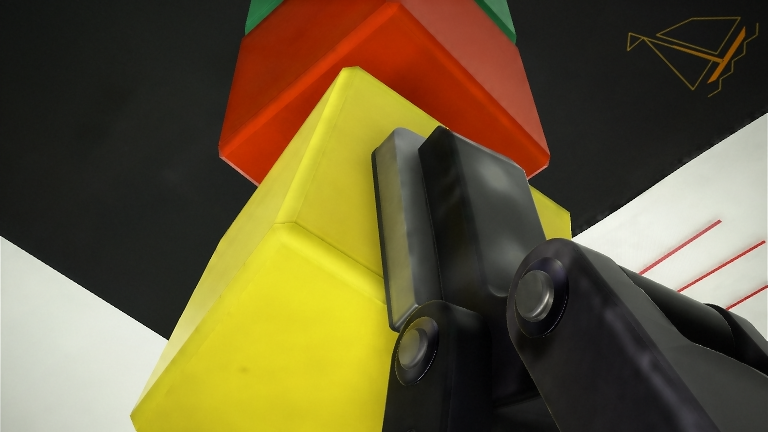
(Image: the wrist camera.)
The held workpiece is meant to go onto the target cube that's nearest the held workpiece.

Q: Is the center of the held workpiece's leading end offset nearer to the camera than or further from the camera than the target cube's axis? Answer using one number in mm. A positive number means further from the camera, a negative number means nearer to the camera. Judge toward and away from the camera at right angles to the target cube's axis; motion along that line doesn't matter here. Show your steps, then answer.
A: Leading end at (389, 226), target cube at (386, 161)
Gap along the axis ≈ 17.8 mm
Pushed straight on, it lands at (387, 170)
Its miss has a component of 8.9 px further from the camera
Scale that way ≈ 3.94 px/mm
Offset = 8.9 / 3.94 = 2.3 mm
Answer: +2.3
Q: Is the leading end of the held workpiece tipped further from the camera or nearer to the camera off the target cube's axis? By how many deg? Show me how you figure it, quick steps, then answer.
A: Leading end at (389, 226)
30 mm back along its center line: (364, 333)
If it were straight, that would be at (394, 346)
The difference has a component of 11.9 px nearer to the camera
At about 4.19 px/mm, that's 11.9 / 4.19 = 2.8 mm
Its rear end leans asin(2.8 / 30) = 5° that way, so its leading end points further from the camera
Answer: Further, 5 degrees
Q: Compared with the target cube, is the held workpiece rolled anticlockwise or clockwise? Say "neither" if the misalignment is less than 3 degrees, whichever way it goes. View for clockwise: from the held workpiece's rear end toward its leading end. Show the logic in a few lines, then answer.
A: Across its leading end, its midline runs from (280, 157) to (492, 291)
Matched to the target cube, that would run from (299, 137) to (470, 307)
So it's rolled about 14° anticlockwise
Answer: Anticlockwise
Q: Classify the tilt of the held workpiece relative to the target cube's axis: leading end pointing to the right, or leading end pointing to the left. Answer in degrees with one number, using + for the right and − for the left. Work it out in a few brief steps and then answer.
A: Leading end at (389, 226)
30 mm back along its center line: (364, 333)
If it were straight, that would be at (394, 346)
The difference has a component of 29.8 px to the left
At about 6.18 px/mm, that's 29.8 / 6.18 = 4.8 mm
Its rear end leans asin(4.8 / 30) = 9° that way, so its leading end points to the right
Answer: +9
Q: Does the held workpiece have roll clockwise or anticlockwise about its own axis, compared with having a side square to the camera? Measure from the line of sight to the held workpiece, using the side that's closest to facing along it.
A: Clockwise
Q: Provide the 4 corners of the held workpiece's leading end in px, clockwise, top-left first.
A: (351, 58), (576, 210), (420, 361), (220, 241)
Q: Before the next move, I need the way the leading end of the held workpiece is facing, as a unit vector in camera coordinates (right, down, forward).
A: [0.14, -0.56, 0.82]
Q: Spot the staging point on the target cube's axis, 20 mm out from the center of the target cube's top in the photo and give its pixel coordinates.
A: (388, 225)
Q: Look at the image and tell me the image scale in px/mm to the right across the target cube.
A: 4.9
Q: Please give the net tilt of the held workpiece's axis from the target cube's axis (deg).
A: 11 degrees
